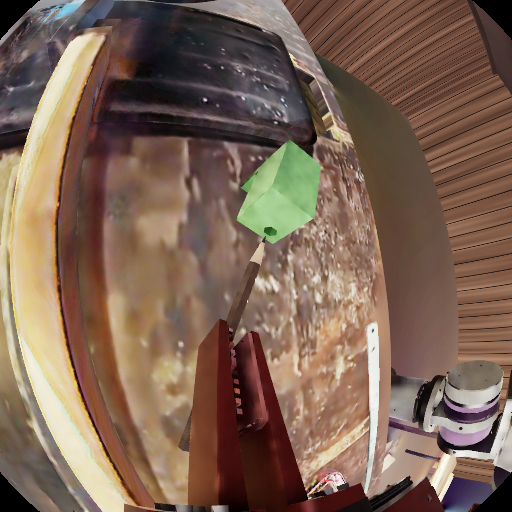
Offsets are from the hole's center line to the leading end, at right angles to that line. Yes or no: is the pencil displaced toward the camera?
Yes
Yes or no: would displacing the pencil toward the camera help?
No
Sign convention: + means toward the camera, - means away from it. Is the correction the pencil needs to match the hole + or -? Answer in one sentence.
The correction is -.
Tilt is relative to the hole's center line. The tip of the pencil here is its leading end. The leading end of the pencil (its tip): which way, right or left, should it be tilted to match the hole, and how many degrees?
Left, 2.8°
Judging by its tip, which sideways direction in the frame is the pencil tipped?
Right
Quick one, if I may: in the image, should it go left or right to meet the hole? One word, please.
right
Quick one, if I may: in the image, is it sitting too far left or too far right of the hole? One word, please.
left
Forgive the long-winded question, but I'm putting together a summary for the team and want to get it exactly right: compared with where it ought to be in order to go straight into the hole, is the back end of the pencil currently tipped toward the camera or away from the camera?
Away
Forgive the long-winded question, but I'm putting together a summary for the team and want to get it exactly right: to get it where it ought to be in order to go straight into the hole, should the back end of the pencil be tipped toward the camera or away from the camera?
Toward
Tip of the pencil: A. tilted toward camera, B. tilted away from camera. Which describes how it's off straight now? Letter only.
A
